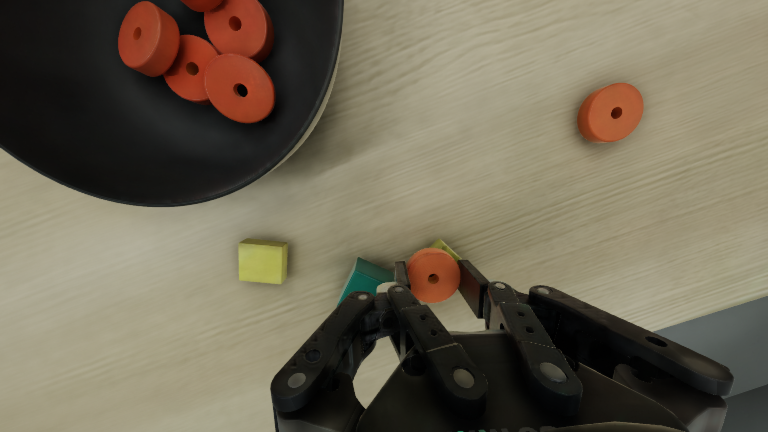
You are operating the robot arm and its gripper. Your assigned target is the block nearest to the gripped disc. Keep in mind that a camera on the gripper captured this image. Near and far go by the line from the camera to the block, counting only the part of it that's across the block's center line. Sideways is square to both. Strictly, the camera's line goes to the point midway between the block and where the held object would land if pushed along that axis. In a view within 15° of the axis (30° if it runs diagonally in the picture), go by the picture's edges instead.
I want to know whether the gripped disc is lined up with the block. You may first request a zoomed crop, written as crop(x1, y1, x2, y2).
crop(340, 180, 500, 340)
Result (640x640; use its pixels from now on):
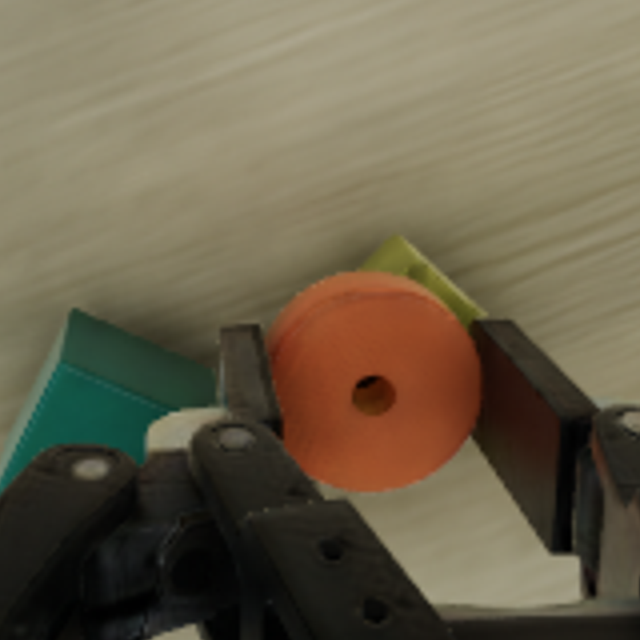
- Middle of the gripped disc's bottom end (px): [361, 368]
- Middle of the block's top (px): [414, 373]
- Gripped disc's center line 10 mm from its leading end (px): [374, 394]
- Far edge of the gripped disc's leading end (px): [407, 452]
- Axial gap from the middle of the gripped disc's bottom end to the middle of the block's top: 3.6 mm
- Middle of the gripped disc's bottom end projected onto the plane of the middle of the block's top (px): [357, 359]

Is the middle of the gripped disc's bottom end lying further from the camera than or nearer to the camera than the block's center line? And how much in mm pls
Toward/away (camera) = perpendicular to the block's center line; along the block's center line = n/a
Nearer, 7.6 mm

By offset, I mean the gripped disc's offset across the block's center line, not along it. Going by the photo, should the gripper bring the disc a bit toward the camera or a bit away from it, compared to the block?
A bit away from the camera, 7.6 mm.
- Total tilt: 1 degree
